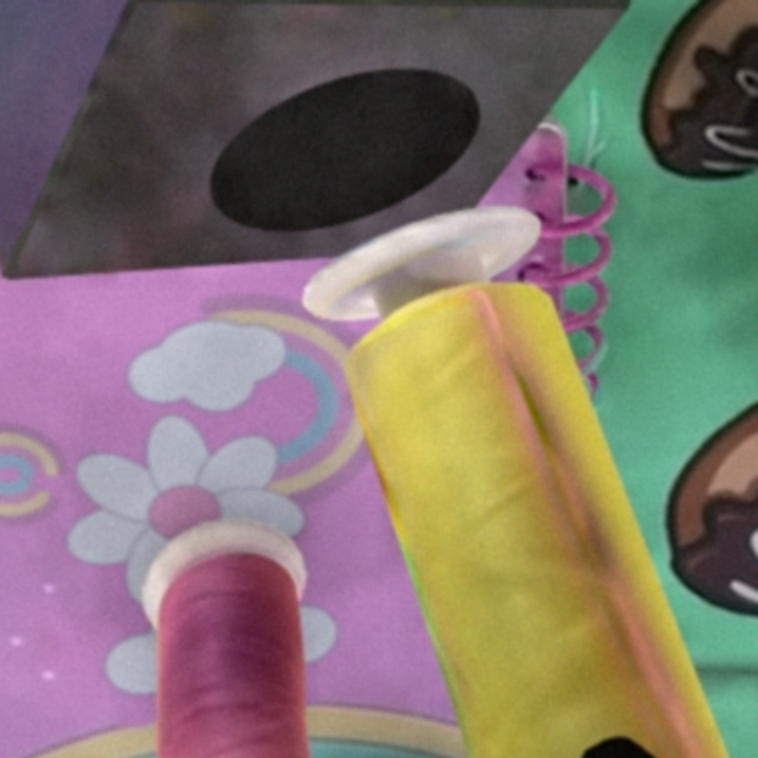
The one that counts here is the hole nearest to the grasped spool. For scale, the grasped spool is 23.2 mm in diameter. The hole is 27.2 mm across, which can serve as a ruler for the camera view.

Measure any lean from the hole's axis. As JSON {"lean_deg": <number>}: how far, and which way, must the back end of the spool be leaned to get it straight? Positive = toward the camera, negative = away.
{"lean_deg": 8.1}

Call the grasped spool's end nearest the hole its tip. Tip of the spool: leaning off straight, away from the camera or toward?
Toward

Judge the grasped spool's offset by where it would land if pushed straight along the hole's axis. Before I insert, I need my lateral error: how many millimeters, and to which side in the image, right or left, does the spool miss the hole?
3.2 mm, right
